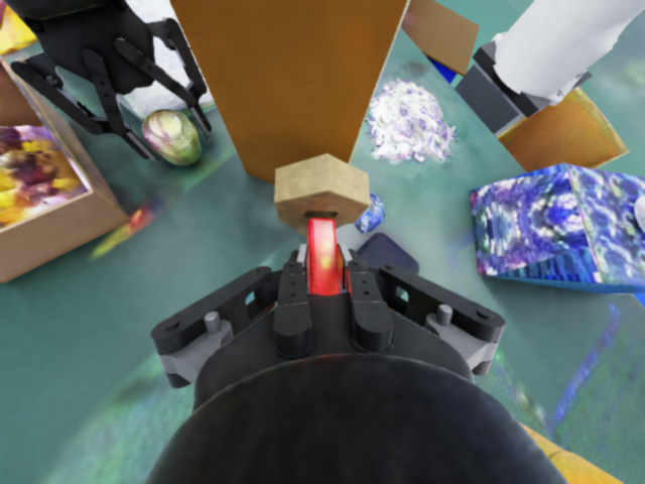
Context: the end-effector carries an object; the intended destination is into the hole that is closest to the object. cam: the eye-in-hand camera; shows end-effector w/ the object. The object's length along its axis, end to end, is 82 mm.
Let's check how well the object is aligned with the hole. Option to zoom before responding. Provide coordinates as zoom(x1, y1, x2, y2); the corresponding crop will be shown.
zoom(280, 190, 400, 310)
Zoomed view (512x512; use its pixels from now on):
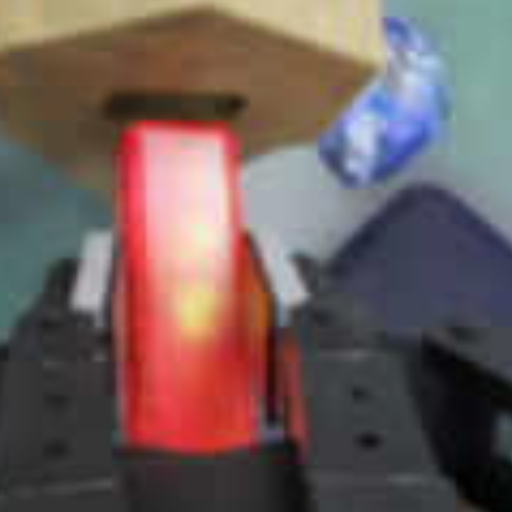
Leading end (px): (174, 126)
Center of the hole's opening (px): (173, 107)
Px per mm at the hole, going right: 4.8
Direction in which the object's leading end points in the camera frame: [-0.04, -0.97, 0.25]
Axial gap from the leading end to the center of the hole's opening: 2 mm
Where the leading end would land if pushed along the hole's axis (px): (174, 115)
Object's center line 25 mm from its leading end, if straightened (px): (178, 242)

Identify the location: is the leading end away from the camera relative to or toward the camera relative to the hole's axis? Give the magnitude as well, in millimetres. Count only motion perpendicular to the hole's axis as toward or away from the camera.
Unclear from this view: probably between 2 mm away and 12 mm away. A closer look or another angle would help.

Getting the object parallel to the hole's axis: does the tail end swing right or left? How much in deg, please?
Left, 1°
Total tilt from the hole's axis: 1°
